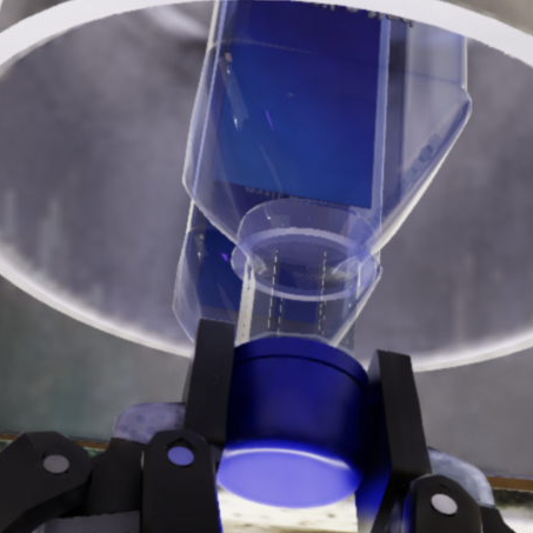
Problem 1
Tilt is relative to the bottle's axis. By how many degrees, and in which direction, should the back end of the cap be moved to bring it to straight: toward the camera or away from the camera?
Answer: 10°, away from the camera
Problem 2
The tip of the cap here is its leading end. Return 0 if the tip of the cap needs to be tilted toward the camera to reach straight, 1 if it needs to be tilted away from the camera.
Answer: 0
